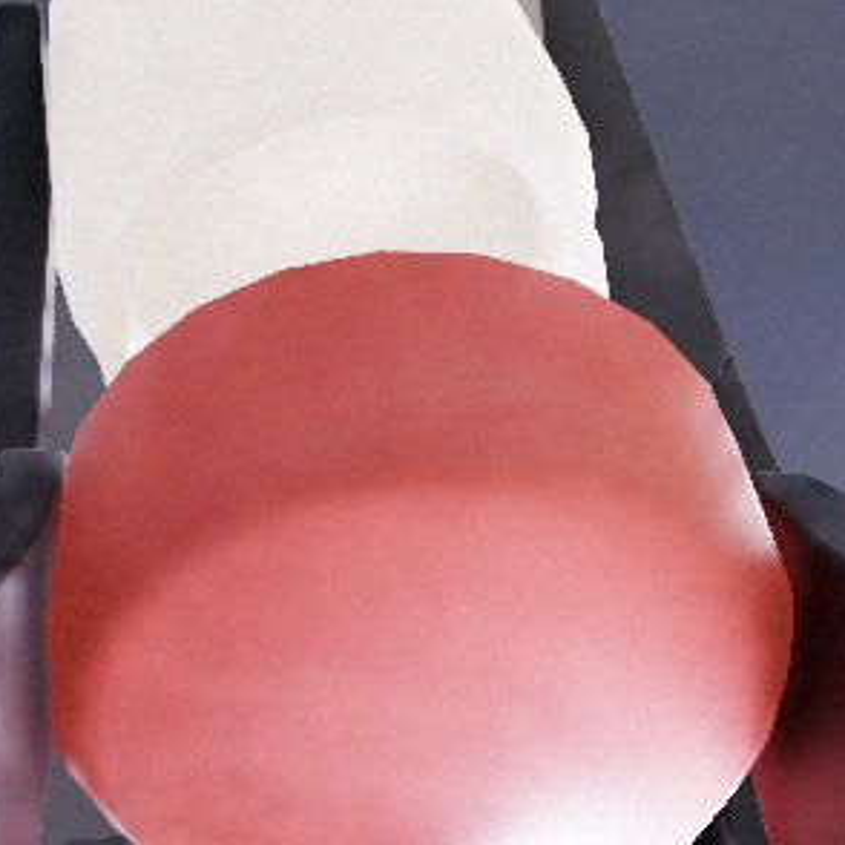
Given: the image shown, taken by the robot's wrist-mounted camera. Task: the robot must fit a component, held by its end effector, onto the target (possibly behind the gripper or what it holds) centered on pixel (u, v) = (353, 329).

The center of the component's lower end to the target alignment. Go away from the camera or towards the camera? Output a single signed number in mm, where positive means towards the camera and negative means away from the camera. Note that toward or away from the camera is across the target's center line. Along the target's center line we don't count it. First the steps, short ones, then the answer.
Leading end at [395, 541], target at [353, 329]
Gap along the axis ≈ 13.8 mm
Pushed straight on, it lands at [364, 423]
Its miss has a component of 93.3 px away from the camera
Scale that way ≈ 12.71 px/mm
Offset = 93.3 / 12.71 = 7.3 mm
Final answer: 7.3

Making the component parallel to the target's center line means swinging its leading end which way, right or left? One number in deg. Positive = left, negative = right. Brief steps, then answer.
Leading end at [395, 541]
10 mm back along its center line: [408, 656]
If it were straight, that would be at [423, 645]
The difference has a component of 17.0 px left
At about 17.72 px/mm, that's 17.0 / 17.72 = 1.0 mm
Its rear end leans asin(1.0 / 10) = 6° that way, so its leading end points right
Final answer: 6

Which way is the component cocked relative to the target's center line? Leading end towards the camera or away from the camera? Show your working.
Leading end at [395, 541]
10 mm back along its center line: [408, 656]
If it were straight, that would be at [423, 645]
The difference has a component of 8.5 px away from the camera
At about 13.76 px/mm, that's 8.5 / 13.76 = 0.6 mm
Its rear end leans asin(0.6 / 10) = 3° that way, so its leading end points towards the camera
Final answer: towards
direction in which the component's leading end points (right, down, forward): [0.03, -0.56, 0.83]
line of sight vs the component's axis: 41 deg
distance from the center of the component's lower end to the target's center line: 7.4 mm
